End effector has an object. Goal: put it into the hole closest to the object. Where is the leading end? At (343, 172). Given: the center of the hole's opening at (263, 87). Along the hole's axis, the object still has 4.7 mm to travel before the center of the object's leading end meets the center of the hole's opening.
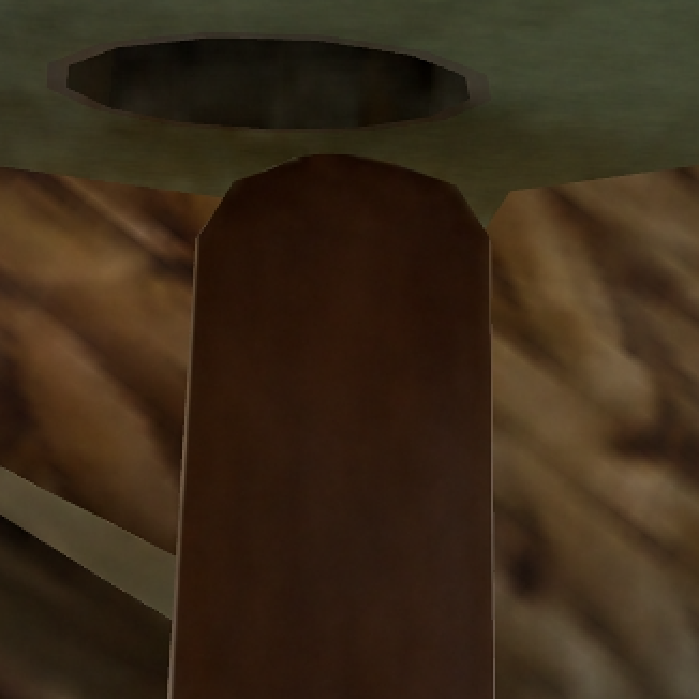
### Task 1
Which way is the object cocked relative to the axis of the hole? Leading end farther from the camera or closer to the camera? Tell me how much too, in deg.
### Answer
Closer, 4 deg
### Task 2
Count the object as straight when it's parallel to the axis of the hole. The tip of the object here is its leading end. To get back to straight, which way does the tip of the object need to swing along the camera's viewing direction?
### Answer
Away from the camera
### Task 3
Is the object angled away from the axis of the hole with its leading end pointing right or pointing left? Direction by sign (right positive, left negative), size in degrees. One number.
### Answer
-1
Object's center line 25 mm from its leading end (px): (329, 624)
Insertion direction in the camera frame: [0.05, -0.99, 0.16]
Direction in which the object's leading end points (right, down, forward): [0.03, -1.00, 0.09]
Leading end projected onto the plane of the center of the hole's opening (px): (347, 92)
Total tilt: 4 deg
